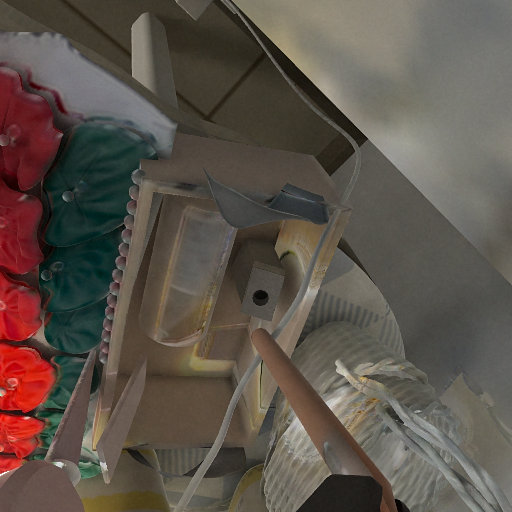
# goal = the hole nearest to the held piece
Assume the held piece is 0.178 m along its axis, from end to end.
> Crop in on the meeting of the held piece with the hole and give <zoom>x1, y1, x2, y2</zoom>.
<zoom>210, 270, 320, 380</zoom>
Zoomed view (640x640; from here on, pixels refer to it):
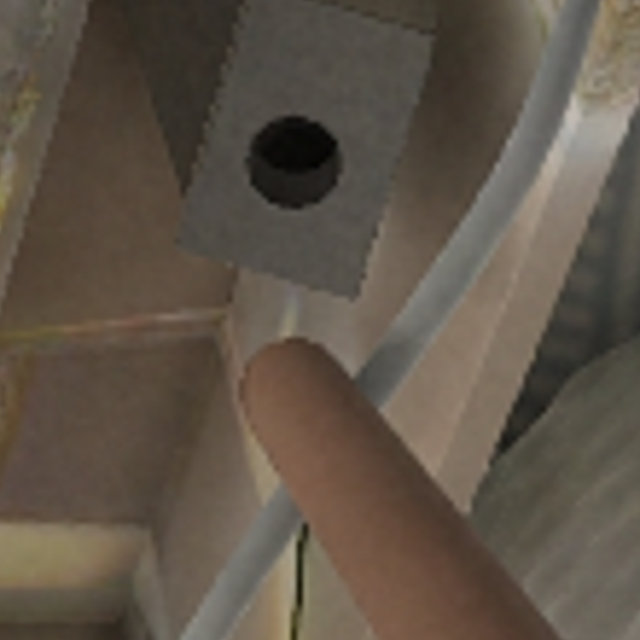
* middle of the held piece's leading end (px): (292, 391)
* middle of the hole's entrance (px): (294, 162)
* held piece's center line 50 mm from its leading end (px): (397, 541)
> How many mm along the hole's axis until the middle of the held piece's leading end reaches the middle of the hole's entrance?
Hard to tell from nearly end-on: probably 71 to 107 mm. A look from the side would help.
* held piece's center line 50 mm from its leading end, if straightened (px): (284, 599)
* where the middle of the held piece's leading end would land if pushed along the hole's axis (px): (301, 176)
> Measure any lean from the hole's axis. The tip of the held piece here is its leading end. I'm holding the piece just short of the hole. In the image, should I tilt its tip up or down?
Up
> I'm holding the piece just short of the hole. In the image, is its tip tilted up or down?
Down
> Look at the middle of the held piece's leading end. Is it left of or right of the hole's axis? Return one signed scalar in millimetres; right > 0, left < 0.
+1
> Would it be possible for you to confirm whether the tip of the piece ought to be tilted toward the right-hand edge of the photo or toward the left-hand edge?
It ought to be tilted toward the right-hand edge.
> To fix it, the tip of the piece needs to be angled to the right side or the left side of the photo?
It needs to be angled to the right side.
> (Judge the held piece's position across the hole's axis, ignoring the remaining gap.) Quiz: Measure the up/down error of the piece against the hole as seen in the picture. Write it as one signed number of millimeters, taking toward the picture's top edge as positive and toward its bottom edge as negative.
-2 mm
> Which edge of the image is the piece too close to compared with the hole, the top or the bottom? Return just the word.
bottom
